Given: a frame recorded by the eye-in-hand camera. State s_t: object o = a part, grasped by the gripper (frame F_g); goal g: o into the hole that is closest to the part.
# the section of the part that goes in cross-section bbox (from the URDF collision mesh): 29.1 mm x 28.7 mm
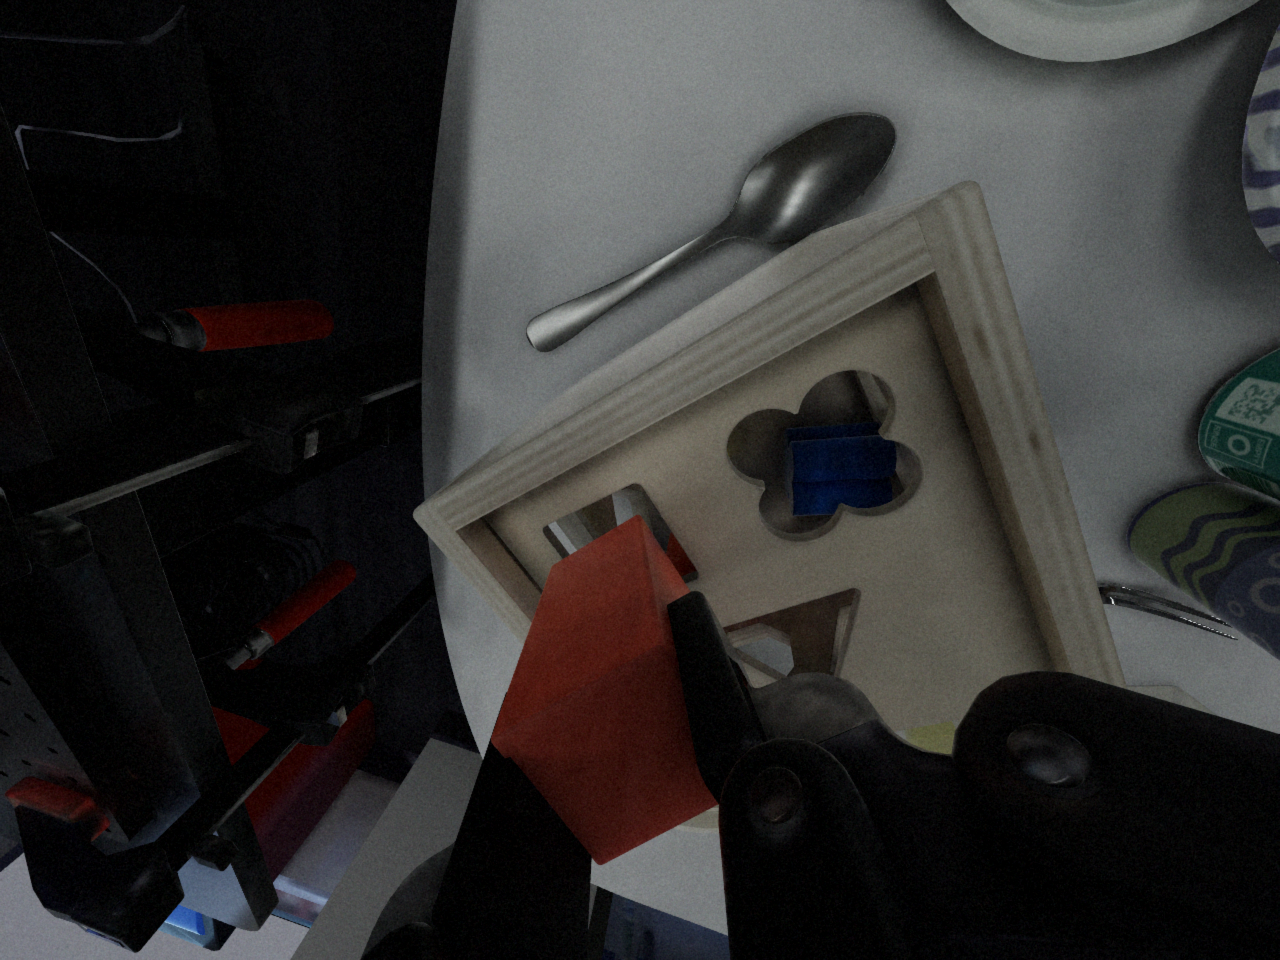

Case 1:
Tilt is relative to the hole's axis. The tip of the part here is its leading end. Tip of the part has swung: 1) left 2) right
1
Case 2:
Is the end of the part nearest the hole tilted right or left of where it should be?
left
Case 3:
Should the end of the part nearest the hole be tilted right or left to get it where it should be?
right
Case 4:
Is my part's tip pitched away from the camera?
Yes.
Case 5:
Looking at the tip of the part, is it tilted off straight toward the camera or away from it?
Away
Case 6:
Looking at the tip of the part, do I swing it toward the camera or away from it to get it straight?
Toward
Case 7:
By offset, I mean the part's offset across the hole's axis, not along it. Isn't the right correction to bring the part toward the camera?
Yes
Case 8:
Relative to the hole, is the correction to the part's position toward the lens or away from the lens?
Toward the lens
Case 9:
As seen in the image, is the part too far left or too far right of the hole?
Too far right
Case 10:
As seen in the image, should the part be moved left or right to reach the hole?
Left
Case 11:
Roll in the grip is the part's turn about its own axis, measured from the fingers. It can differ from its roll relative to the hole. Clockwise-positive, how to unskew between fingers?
+2.2°
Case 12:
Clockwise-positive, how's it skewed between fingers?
-2.2°
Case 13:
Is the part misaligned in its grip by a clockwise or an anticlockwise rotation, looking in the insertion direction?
Anticlockwise
